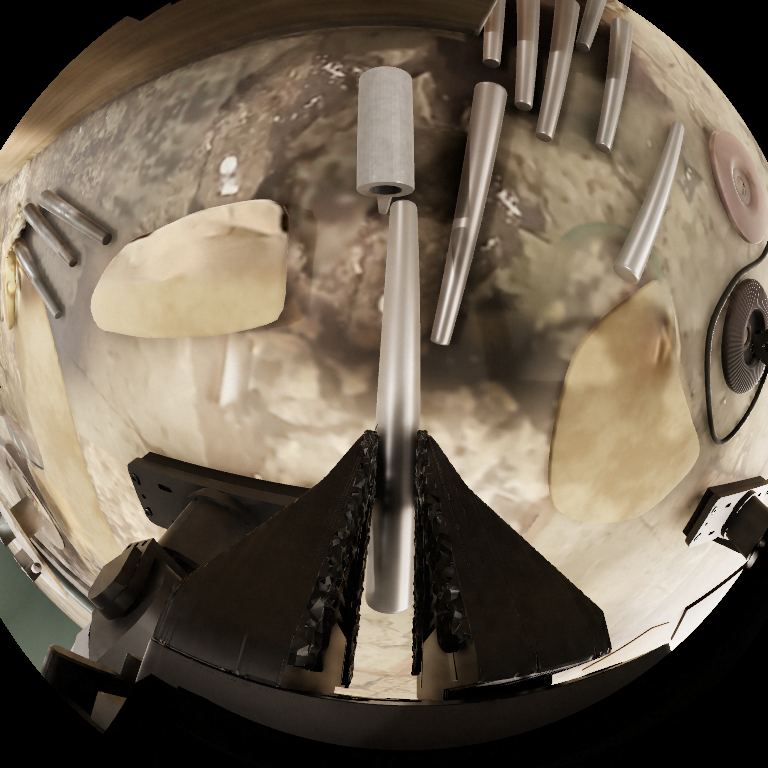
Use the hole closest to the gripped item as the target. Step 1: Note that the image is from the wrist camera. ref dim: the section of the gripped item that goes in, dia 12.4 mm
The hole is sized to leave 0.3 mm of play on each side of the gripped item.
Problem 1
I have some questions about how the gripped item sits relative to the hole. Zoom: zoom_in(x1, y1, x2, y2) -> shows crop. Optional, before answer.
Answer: zoom_in(340, 140, 510, 310)
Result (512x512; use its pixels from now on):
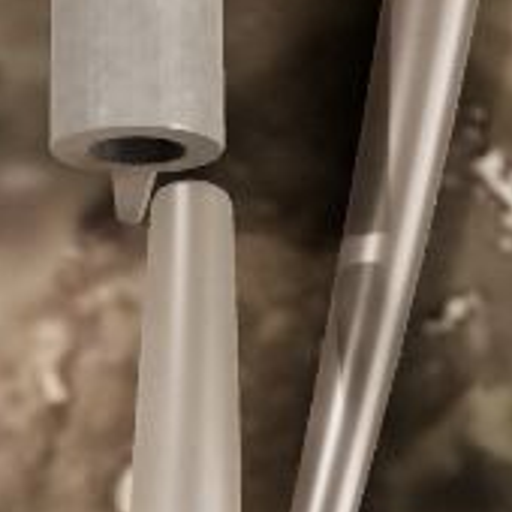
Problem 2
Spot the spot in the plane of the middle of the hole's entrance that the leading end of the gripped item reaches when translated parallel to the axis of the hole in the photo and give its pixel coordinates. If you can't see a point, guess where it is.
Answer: [191, 152]
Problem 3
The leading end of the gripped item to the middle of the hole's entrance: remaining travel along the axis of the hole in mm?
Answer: 7 mm
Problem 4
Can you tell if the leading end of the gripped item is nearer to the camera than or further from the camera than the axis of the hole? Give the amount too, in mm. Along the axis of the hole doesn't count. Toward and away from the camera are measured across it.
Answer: 0 mm
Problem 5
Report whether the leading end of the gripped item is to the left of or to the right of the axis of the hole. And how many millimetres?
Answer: Right, 7 mm
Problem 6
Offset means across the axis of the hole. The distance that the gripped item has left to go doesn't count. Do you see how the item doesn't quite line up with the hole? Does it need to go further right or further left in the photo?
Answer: It needs to go further left.
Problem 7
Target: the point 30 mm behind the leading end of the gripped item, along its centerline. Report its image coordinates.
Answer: [188, 403]
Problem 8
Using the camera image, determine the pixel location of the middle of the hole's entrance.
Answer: [137, 151]
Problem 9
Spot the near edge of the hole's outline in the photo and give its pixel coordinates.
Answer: [135, 136]
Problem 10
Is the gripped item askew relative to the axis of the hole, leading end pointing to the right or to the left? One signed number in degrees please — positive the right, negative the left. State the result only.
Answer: 1
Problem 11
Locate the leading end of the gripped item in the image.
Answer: [191, 199]
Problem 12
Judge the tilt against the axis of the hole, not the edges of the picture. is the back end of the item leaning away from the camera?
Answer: no
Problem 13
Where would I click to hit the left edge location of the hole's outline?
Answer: [86, 152]
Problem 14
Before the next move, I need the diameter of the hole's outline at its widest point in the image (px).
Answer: 102 px
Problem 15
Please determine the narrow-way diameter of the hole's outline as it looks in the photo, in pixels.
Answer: 28 px
